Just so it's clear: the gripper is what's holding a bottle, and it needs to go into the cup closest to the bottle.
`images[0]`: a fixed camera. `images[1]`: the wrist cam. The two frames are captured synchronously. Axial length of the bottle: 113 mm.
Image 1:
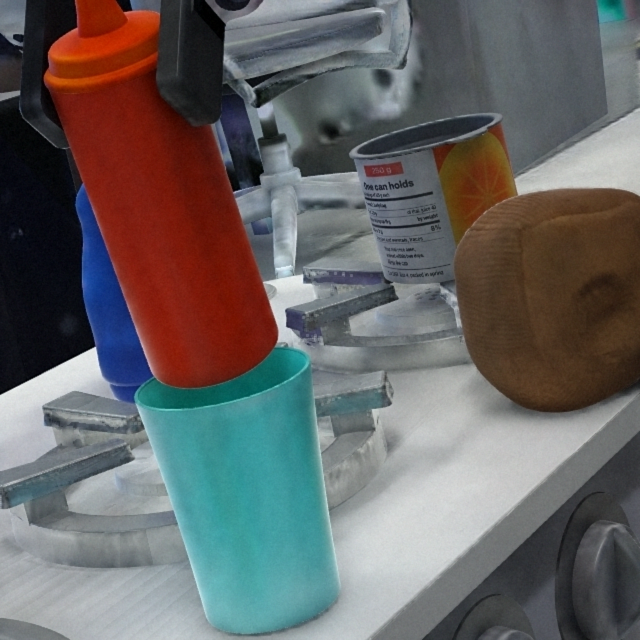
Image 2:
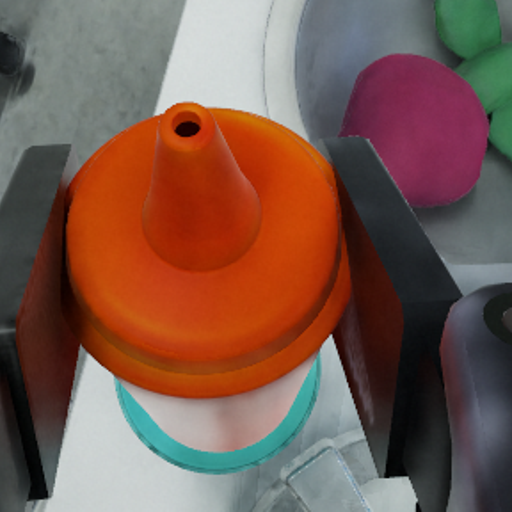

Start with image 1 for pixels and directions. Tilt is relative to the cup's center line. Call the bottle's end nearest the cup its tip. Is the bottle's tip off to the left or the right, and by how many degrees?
The right, 6°
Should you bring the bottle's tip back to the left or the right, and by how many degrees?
The left, 6°
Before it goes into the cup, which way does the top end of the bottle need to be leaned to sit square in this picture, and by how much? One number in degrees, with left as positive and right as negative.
-6°
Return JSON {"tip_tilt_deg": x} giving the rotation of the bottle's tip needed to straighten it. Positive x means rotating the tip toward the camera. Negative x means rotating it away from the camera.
{"tip_tilt_deg": 14}
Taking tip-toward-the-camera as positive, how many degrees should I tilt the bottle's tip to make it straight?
14 degrees
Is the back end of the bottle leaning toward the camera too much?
Yes
